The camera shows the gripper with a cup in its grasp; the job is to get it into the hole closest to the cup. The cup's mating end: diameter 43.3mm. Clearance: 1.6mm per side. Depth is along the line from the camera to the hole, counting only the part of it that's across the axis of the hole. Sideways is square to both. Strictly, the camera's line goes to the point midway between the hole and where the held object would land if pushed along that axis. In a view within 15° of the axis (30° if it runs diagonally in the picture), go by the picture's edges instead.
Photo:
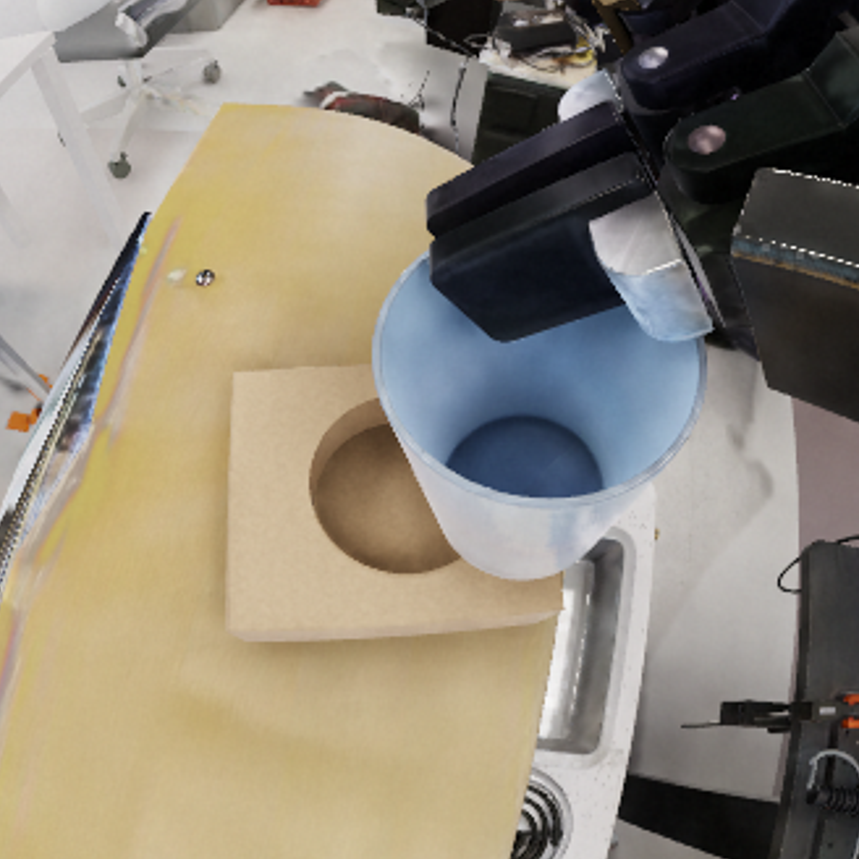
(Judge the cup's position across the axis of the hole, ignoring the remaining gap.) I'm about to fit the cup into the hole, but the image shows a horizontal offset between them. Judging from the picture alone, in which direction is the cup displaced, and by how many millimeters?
Right, 27 mm.
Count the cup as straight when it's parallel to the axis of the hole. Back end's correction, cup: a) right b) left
a
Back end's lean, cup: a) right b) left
b
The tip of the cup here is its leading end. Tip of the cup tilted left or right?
Right
